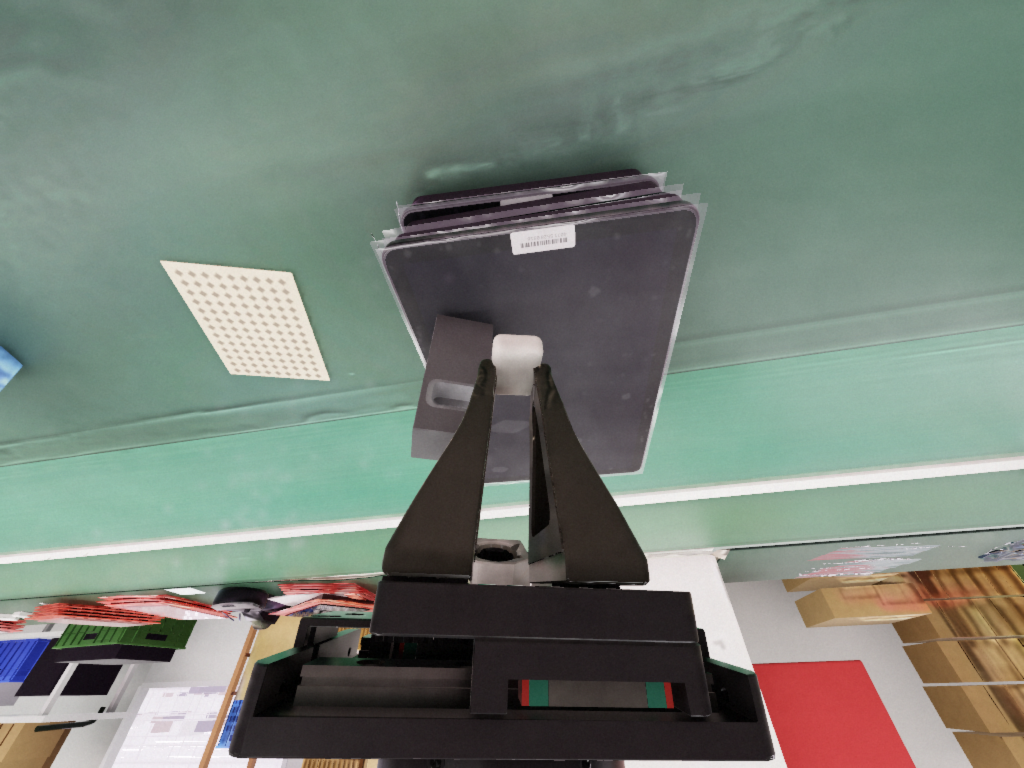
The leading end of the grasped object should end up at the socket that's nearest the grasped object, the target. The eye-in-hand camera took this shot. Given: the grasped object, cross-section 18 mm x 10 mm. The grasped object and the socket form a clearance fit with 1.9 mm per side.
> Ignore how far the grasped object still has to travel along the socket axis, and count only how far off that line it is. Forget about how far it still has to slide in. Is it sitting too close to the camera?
Yes
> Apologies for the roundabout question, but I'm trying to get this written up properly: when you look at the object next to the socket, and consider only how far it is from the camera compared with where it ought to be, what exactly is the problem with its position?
It's too close to the camera
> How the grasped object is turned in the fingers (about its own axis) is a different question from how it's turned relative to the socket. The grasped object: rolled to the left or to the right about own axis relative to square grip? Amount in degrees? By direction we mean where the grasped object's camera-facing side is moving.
right, 3°
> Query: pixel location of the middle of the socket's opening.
(455, 395)
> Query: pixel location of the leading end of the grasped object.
(511, 388)
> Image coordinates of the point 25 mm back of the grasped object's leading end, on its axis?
(518, 342)
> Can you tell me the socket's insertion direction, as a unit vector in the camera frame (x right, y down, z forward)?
[-0.23, 0.63, 0.74]
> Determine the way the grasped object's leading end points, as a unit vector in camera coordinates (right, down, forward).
[-0.10, 0.66, 0.75]
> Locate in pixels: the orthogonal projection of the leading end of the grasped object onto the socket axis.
(463, 355)
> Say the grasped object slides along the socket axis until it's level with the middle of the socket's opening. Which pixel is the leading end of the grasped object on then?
(497, 425)
